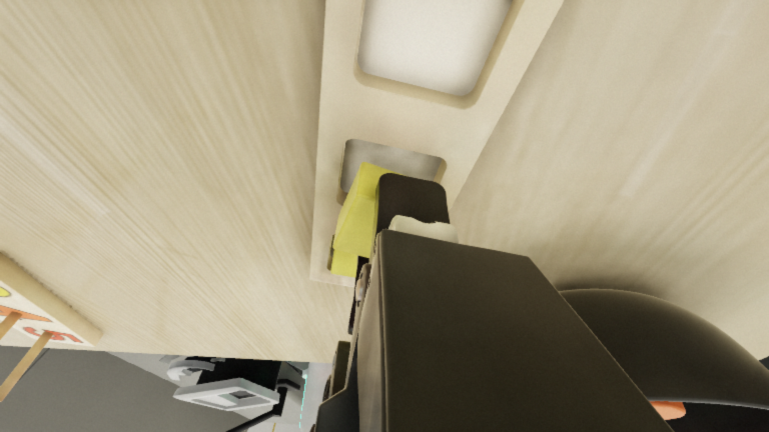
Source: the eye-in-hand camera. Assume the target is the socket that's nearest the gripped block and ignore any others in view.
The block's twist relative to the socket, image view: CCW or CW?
CW
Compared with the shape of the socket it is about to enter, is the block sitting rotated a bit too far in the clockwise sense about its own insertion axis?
Yes
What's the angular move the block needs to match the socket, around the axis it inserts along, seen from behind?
10 degrees counterclockwise
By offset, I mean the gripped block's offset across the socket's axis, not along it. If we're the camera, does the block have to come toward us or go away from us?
toward us
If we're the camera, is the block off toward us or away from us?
away from us
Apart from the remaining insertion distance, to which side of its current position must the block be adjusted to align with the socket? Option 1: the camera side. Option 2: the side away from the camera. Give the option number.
1
